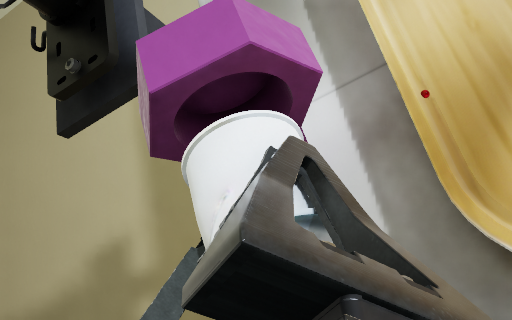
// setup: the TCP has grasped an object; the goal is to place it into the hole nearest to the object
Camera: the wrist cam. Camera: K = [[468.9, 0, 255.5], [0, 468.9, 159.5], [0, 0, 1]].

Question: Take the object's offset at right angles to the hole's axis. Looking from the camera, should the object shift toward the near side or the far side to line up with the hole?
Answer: Far side
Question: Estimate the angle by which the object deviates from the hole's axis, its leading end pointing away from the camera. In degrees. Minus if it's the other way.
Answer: 8
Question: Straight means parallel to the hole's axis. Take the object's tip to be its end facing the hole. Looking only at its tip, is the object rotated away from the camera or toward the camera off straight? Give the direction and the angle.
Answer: Away from the camera, 8°
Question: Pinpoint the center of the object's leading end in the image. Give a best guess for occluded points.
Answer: (243,156)
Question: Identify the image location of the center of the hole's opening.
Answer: (234,116)
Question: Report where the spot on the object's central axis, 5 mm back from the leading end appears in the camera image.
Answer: (247,166)
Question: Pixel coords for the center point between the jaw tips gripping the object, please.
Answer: (254,199)
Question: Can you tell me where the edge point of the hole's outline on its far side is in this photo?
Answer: (245,147)
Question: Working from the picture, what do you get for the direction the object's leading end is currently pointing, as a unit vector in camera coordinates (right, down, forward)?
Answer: [-0.29, -0.73, 0.61]
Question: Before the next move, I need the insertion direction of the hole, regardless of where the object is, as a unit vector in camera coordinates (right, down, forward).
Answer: [-0.31, -0.81, 0.50]
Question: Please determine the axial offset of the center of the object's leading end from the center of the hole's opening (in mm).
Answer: 22.9
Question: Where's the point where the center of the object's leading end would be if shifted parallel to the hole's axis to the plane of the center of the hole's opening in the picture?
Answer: (227,111)
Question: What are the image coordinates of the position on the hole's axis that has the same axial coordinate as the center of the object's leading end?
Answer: (251,160)
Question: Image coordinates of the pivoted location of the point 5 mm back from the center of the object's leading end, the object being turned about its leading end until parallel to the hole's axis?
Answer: (247,166)
